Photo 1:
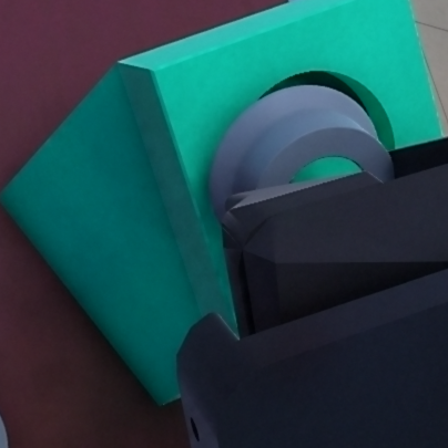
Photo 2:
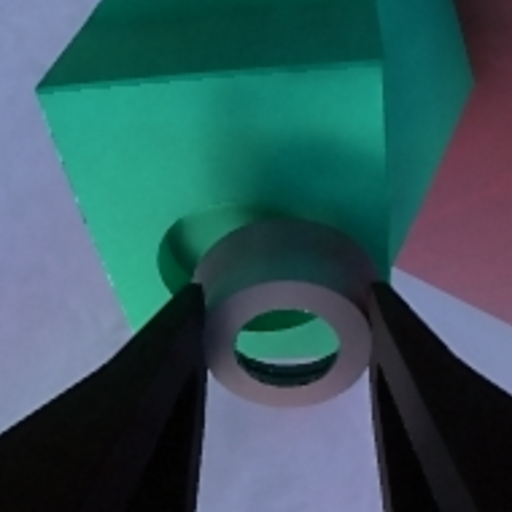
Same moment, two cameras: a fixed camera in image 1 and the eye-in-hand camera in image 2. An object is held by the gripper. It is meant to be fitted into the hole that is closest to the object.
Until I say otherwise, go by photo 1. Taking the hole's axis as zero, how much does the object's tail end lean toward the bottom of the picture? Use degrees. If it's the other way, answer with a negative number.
+12.4

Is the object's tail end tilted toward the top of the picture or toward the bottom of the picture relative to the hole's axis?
Down

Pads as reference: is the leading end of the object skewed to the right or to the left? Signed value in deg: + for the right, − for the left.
+0.5

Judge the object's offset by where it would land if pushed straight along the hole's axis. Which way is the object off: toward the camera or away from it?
Toward the camera, 7 mm.

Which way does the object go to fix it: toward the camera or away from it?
Away from the camera, 7 mm.

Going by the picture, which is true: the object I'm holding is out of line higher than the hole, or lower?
lower

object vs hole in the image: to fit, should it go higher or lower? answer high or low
high
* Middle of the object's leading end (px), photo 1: (296, 172)
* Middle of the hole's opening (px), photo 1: (317, 160)
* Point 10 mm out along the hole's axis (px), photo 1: (338, 167)
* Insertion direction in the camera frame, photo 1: [-0.43, -0.14, 0.89]
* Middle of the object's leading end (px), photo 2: (286, 300)
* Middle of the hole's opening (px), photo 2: (249, 273)
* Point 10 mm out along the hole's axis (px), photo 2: (244, 310)
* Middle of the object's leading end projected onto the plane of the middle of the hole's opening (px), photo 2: (288, 277)
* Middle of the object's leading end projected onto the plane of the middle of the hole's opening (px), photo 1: (283, 167)

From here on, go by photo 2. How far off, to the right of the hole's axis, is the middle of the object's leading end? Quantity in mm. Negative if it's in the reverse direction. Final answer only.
+8
